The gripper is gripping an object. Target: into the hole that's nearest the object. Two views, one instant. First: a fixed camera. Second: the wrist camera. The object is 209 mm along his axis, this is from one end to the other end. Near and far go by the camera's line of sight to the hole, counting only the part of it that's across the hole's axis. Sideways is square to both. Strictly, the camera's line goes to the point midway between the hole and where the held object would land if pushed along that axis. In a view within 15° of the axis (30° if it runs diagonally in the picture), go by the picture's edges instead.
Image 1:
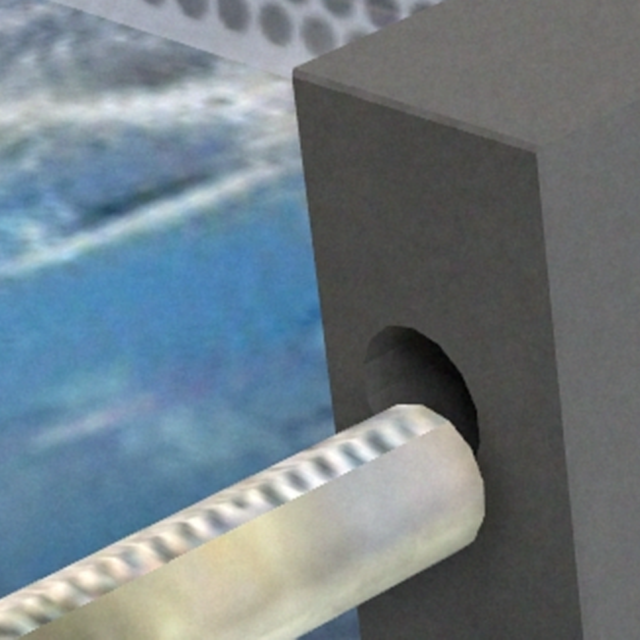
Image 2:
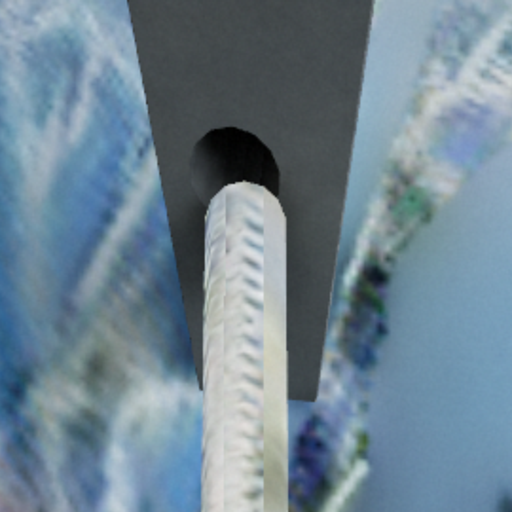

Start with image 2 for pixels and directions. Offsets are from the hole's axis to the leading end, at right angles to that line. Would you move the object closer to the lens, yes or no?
Yes
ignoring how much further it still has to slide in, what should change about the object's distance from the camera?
make it closer
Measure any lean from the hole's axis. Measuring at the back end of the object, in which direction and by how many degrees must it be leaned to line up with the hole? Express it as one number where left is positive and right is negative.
+5.5°
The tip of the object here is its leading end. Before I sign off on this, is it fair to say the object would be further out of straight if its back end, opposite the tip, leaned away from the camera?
No
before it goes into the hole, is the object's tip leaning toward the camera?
no
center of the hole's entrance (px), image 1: [420, 403]
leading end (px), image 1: [427, 478]
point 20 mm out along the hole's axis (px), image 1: [292, 471]
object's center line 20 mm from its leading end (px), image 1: [311, 537]
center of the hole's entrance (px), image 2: [234, 178]
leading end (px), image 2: [245, 225]
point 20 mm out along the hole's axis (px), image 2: [223, 270]
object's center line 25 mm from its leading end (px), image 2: [245, 325]
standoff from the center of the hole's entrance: 2.3 mm
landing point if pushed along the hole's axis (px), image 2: [246, 216]
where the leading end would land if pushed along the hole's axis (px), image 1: [441, 470]
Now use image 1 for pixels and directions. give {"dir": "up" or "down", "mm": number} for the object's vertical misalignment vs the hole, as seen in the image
{"dir": "down", "mm": 7.9}
